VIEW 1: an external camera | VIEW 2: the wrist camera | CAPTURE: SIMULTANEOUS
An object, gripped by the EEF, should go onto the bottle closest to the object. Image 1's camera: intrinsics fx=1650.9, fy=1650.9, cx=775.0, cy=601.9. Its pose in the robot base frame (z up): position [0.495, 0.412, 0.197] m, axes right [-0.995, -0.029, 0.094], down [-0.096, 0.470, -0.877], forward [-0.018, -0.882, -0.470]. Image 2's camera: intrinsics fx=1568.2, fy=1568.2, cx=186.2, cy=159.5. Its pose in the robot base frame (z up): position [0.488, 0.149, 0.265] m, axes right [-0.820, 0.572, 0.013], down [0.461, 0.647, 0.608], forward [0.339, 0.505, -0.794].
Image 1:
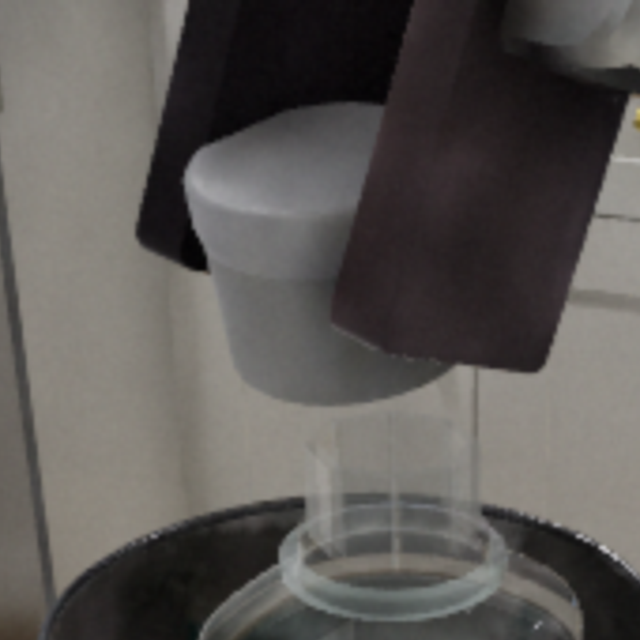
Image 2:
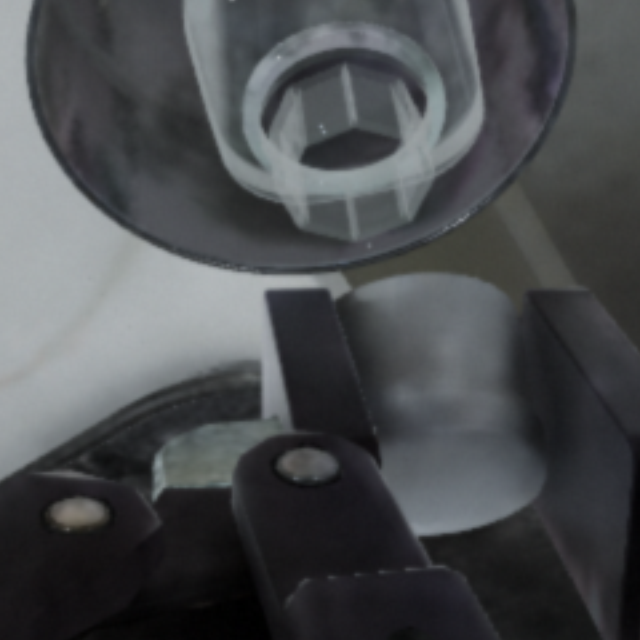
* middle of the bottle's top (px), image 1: (393, 442)
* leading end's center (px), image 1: (356, 341)
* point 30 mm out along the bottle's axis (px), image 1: (388, 156)
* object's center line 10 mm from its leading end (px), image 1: (336, 246)
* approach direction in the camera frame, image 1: [-0.09, 0.88, 0.47]
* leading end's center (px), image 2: (412, 331)
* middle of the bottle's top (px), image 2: (354, 182)
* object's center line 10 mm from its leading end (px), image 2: (425, 411)
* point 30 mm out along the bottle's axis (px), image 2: (384, 371)
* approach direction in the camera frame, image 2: [-0.01, -0.61, 0.79]
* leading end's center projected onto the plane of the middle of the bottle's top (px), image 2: (396, 243)
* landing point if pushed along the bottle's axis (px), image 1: (360, 482)

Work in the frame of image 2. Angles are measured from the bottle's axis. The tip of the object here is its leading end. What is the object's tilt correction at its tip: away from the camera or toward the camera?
The tip needs 14° away from the camera.

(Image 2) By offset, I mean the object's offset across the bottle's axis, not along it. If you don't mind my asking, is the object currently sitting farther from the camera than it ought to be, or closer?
farther

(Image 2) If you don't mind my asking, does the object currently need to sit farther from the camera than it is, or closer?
closer

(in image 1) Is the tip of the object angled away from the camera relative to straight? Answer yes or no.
yes

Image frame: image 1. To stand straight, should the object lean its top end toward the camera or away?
away

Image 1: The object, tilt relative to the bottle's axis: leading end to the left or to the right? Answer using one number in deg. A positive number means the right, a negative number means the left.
9

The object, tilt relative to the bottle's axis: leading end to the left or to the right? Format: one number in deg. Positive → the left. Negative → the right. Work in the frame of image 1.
-9
